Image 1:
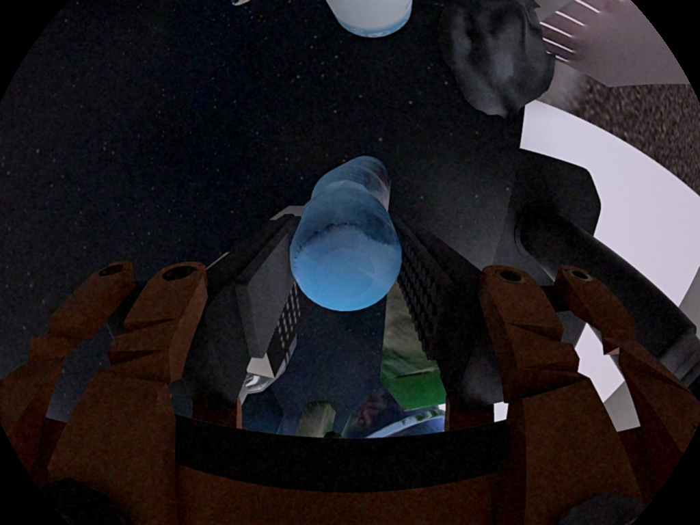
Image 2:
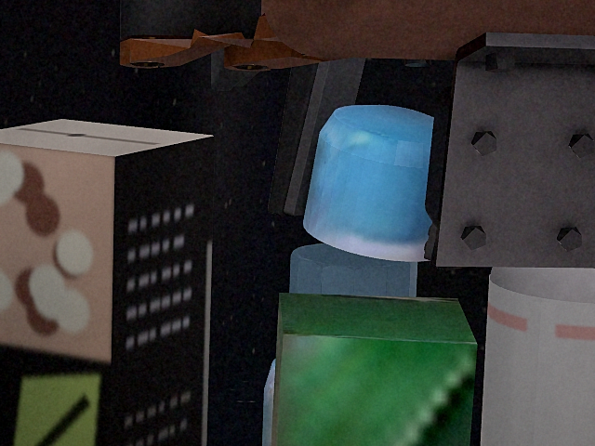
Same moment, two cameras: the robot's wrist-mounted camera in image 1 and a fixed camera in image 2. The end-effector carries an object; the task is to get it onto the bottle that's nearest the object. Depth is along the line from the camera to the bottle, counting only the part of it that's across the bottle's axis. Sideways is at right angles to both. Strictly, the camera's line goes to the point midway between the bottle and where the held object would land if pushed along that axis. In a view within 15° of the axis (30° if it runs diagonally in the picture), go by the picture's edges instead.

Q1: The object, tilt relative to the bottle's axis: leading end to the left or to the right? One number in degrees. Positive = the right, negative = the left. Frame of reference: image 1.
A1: -9.8
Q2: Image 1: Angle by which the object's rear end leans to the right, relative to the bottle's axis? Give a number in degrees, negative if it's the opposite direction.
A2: 9.8
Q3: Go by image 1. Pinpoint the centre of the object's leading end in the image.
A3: [346, 233]
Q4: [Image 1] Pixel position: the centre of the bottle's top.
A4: [334, 227]
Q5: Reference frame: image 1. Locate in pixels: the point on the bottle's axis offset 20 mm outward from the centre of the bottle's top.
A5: [322, 245]
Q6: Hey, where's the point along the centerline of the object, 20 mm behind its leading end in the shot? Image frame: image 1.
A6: [345, 255]
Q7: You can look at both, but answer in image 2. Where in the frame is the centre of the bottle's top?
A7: [354, 254]
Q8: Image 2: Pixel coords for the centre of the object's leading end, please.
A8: [376, 235]
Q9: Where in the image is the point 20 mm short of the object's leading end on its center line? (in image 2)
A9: [390, 161]
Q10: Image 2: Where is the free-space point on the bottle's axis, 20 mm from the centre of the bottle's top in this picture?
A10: [357, 178]
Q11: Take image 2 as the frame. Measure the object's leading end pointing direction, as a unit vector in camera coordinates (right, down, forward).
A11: [-0.16, 0.94, 0.29]
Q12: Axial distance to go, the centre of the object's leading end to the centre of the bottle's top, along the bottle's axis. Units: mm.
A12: 6 mm
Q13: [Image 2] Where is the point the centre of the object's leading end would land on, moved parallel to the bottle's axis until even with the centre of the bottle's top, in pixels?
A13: [375, 257]
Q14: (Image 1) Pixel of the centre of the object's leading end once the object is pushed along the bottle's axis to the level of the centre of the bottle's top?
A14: [348, 228]
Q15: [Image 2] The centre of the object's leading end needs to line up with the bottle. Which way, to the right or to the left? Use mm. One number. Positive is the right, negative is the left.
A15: -6
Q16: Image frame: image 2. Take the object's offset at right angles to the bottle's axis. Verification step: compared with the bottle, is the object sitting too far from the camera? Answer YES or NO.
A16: NO
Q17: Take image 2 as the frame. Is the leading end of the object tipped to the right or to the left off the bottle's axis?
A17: left
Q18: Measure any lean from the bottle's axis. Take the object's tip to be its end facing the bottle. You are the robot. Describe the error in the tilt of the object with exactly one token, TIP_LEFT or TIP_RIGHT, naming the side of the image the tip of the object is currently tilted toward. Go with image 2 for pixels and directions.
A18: TIP_LEFT
